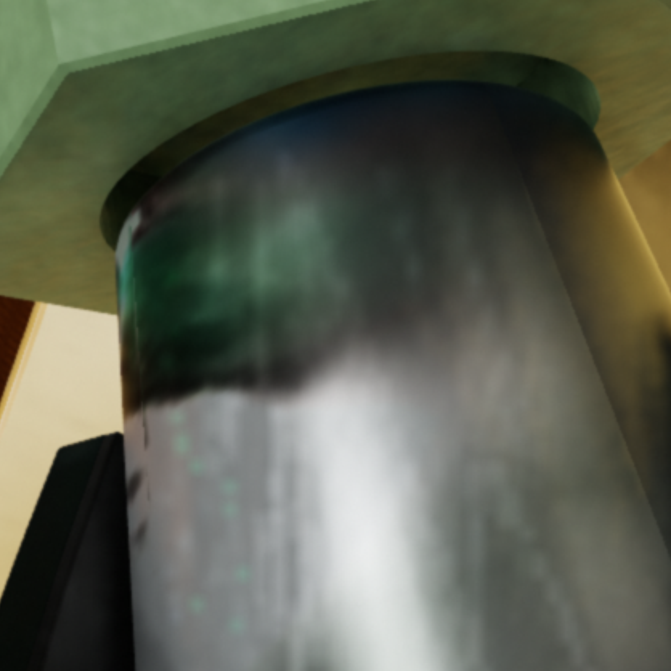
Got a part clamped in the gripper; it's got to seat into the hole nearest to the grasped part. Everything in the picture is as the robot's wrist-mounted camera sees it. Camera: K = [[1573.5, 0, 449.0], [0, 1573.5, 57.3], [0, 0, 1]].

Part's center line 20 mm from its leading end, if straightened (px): (405, 375)
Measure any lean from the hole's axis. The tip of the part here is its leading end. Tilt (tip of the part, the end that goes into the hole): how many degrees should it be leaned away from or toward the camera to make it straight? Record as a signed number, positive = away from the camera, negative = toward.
-5°
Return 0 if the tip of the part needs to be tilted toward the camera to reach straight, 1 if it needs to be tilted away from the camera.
0
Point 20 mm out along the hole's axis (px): (402, 348)
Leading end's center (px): (359, 199)
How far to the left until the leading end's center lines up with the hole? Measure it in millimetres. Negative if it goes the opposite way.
0
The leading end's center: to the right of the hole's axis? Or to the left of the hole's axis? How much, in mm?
0 mm
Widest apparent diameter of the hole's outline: 516 px
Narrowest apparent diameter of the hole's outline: 186 px
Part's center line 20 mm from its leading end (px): (402, 371)
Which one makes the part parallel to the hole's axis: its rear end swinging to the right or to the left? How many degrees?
1 degree right
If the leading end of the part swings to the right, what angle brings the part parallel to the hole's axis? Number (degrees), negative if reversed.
-1
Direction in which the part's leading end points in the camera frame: [-0.25, -0.84, 0.49]
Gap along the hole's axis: 3 mm
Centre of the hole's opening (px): (356, 175)
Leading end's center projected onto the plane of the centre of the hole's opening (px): (353, 175)
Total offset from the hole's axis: 1 mm
